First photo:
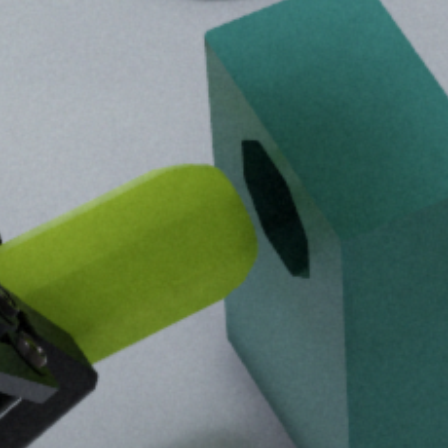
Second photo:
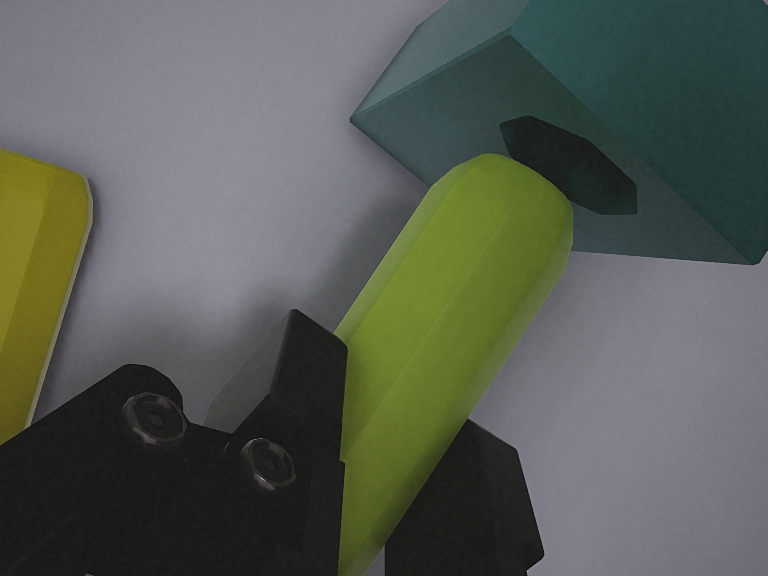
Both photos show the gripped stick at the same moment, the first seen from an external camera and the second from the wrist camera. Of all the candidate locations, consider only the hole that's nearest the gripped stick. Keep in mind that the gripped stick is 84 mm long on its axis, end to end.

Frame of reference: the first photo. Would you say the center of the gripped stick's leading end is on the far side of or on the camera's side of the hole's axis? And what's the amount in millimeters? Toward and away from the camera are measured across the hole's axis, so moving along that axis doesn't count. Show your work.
The first photo: leading end at (234, 210), hole at (275, 208)
The second photo: leading end at (526, 183), hole at (567, 168)
Let g be the gap along the axis, d the offset away from the first photo's camera, and s the offset downward in the first photo
s ≈ -1.8 mm
In the first photo it looks 5.2 mm out along the axis: 0.97 g + 0.26 d = 5.2
In the second photo it looks -3.1 mm across the axis (right is positive): -0.87 d + 0.49 s = -3.1
Solving: g = 4.7 mm, d = 2.5 mm
Answer: 2.5 mm to the far side
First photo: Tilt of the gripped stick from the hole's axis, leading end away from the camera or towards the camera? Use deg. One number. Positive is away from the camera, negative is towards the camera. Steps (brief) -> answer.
If it were straight, the gripped stick would be seen about 76° from end-on
It's seen about 77° from end-on
Its tail end leans 77 - 76 = 1° away from the camera, so its leading end points towards the camera
Answer: -1
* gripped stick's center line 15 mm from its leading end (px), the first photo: (135, 260)
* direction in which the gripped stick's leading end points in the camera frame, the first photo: [0.87, -0.44, 0.22]
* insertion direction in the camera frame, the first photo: [0.90, -0.38, 0.24]
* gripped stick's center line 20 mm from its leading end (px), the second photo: (440, 313)
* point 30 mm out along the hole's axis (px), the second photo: (434, 360)
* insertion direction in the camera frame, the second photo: [0.57, -0.81, 0.09]
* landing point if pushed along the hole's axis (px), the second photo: (546, 154)
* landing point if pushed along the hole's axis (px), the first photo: (265, 198)
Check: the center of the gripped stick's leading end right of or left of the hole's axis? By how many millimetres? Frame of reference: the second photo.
3.1 mm left
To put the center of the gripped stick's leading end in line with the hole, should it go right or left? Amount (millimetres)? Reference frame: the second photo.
3.1 mm right
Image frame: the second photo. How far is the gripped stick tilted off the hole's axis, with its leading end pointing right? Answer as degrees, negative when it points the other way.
-1
